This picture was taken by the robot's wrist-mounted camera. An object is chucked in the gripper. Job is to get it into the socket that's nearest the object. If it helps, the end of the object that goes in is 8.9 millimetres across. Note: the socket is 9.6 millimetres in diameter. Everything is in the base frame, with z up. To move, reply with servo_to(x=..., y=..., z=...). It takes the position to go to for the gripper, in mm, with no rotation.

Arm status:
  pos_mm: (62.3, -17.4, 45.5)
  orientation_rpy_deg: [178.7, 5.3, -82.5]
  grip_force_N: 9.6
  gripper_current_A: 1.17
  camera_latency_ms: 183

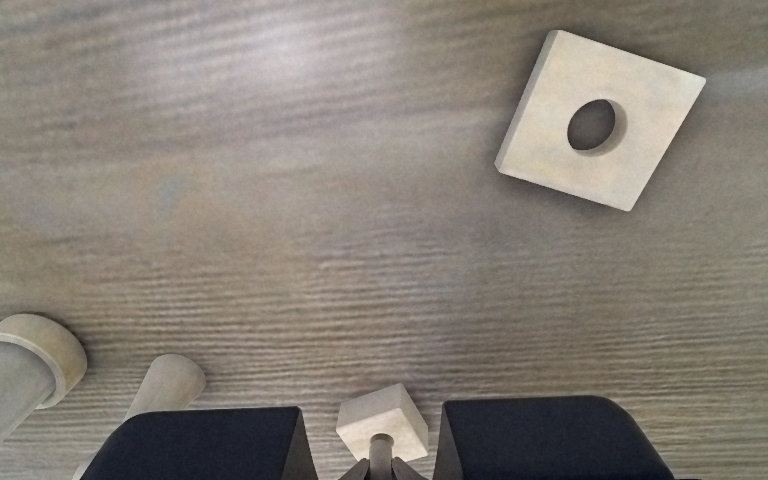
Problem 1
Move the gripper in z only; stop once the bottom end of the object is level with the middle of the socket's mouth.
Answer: servo_to(x=62.3, y=-17.4, z=33.8)
